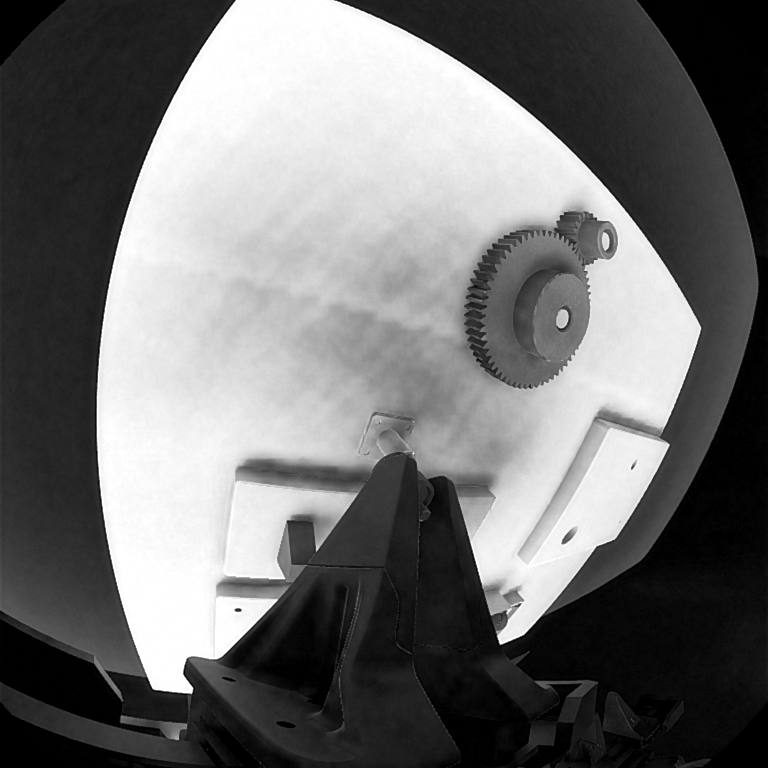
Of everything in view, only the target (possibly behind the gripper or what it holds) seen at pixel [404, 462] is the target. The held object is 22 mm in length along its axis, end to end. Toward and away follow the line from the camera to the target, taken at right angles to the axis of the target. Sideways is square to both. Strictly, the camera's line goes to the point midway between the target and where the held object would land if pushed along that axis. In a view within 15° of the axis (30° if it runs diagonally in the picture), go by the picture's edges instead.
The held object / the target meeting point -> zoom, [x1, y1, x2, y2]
[330, 440, 430, 540]
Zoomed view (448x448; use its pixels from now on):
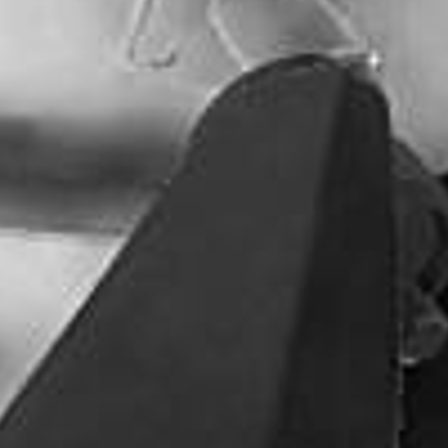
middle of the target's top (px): [334, 98]
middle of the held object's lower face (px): [281, 139]
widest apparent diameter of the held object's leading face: 209 px
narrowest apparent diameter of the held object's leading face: 152 px
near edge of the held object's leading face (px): [232, 75]
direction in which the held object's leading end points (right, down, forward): [-0.36, -0.35, 0.86]
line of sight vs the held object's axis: 43 degrees
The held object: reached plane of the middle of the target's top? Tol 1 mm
no
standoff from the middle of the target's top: 3.1 mm
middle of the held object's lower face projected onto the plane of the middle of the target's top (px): [264, 115]
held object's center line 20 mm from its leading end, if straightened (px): [408, 319]
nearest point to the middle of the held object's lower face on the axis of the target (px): [352, 121]
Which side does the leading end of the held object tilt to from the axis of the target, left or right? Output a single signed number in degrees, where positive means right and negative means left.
0
